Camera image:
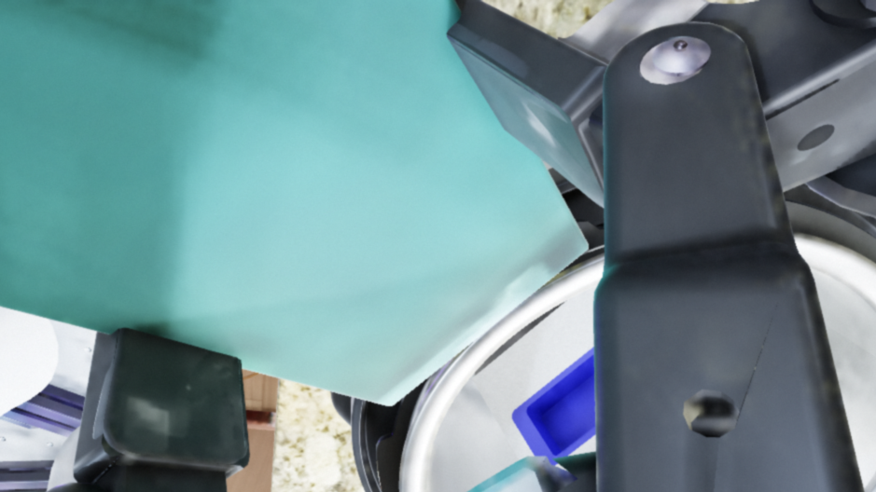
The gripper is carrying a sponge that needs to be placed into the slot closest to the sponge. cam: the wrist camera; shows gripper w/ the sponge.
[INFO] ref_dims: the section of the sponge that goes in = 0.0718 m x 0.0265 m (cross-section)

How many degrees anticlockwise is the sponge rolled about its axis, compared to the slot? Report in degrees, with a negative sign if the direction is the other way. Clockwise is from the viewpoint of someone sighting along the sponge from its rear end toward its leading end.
-1
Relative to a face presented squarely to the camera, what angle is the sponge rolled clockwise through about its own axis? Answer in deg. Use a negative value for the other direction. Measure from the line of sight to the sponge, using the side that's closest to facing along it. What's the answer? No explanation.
16
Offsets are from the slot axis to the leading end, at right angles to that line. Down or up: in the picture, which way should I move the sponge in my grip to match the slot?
up
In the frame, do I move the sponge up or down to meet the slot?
up
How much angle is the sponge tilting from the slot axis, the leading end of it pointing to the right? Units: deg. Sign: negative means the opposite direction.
-3
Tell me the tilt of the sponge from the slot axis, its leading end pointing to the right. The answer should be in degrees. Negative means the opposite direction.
-3
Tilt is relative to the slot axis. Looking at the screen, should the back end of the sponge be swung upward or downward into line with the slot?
upward
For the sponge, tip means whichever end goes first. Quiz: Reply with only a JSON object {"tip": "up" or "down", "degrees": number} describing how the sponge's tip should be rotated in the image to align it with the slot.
{"tip": "down", "degrees": 4}
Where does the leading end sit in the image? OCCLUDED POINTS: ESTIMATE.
(466, 298)
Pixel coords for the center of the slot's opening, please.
(596, 387)
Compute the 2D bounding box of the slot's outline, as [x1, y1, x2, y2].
[524, 320, 677, 457]
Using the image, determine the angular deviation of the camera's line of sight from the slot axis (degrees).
20
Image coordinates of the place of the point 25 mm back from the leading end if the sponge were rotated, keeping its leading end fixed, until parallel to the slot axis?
(418, 260)
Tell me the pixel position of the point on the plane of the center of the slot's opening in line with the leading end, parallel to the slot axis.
(589, 394)
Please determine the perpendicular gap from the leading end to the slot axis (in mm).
4.9
